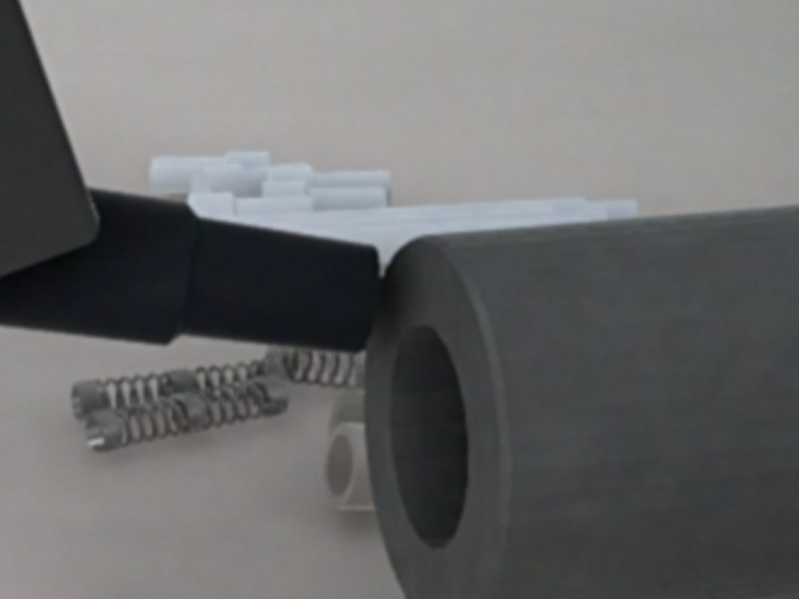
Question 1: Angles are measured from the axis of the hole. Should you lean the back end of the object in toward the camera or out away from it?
toward
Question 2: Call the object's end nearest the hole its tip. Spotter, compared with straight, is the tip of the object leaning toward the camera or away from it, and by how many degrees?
Toward the camera, 3°
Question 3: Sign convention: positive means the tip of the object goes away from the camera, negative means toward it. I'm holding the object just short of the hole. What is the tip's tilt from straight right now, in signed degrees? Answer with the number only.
-3
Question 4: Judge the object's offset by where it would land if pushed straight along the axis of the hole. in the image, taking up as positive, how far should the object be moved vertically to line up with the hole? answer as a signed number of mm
-10.1 mm
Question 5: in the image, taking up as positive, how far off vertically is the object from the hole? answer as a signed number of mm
+10.1 mm
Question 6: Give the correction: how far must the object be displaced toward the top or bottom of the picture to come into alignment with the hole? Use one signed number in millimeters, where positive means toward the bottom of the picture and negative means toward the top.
+10.1 mm
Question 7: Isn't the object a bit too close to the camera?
No
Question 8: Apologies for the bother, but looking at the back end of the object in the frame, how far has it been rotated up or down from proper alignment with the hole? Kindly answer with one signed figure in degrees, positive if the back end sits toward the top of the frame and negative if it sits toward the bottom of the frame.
+12°
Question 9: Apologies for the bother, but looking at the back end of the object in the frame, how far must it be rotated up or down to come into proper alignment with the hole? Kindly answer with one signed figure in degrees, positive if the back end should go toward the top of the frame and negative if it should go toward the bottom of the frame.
-12°
